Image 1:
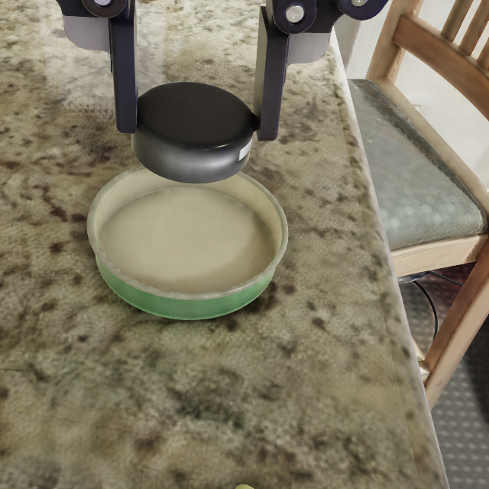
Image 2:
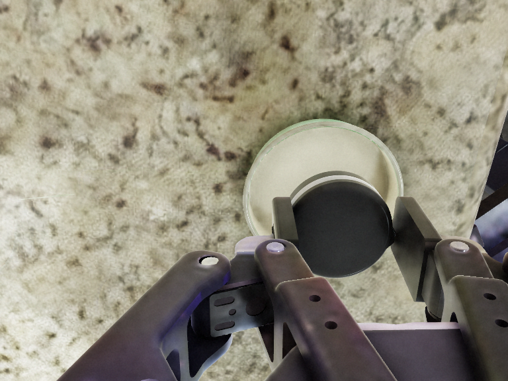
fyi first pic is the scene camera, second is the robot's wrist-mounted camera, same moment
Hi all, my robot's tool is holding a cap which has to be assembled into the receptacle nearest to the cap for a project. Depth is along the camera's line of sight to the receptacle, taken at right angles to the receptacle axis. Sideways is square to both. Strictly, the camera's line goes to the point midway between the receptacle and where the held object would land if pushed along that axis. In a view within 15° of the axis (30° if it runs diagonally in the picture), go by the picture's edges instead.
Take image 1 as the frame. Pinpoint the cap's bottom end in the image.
[191, 146]
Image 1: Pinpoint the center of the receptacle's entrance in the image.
[190, 219]
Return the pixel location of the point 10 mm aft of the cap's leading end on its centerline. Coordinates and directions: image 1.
[193, 122]
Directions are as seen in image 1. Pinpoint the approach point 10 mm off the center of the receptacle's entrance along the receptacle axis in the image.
[191, 199]
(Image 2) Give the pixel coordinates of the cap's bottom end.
[332, 217]
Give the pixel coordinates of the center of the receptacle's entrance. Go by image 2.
[323, 201]
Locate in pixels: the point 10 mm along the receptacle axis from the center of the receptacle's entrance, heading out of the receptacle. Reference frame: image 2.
[326, 210]
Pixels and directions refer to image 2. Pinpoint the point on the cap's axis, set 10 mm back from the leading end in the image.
[337, 229]
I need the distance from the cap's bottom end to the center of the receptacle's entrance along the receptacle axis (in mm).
29.0
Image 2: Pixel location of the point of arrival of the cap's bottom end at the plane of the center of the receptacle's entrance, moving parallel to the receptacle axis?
[321, 190]
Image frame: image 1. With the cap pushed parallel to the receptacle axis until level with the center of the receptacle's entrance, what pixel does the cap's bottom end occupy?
[186, 209]
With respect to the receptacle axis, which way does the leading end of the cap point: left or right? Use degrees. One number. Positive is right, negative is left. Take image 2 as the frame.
-0.7
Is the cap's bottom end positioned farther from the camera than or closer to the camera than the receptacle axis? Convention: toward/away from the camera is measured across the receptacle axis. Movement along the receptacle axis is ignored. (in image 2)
Closer
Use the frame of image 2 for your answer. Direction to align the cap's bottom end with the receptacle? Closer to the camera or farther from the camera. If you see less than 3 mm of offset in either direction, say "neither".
Farther
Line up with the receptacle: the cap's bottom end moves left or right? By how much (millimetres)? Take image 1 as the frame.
1.4 mm right
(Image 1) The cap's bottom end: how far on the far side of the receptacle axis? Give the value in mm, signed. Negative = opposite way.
5.3
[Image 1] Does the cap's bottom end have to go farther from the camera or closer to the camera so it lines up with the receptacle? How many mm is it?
5.3 mm closer
